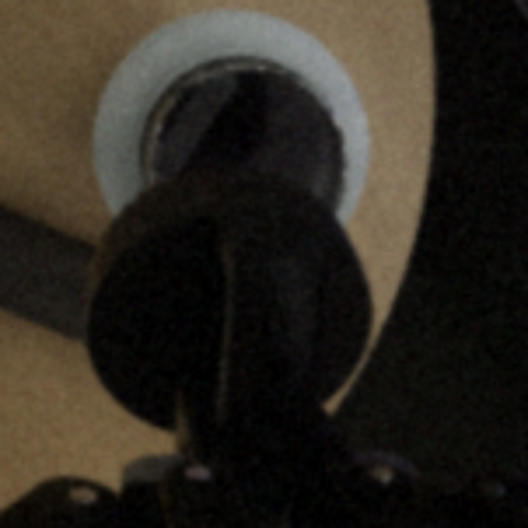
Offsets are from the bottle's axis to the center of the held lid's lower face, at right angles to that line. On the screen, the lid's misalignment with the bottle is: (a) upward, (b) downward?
(b) downward
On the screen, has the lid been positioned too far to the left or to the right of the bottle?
It has been positioned too far to the left.
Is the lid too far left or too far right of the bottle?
left
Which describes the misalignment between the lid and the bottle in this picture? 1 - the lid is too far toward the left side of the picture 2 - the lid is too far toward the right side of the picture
1
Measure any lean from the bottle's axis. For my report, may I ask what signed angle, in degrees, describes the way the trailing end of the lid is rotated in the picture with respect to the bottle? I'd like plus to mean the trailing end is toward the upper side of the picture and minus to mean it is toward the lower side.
-17°
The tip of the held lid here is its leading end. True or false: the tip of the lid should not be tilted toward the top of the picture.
True
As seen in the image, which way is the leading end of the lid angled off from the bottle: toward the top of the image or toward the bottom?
top
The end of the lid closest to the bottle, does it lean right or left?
It leans left.
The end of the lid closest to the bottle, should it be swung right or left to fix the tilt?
It should be swung right.
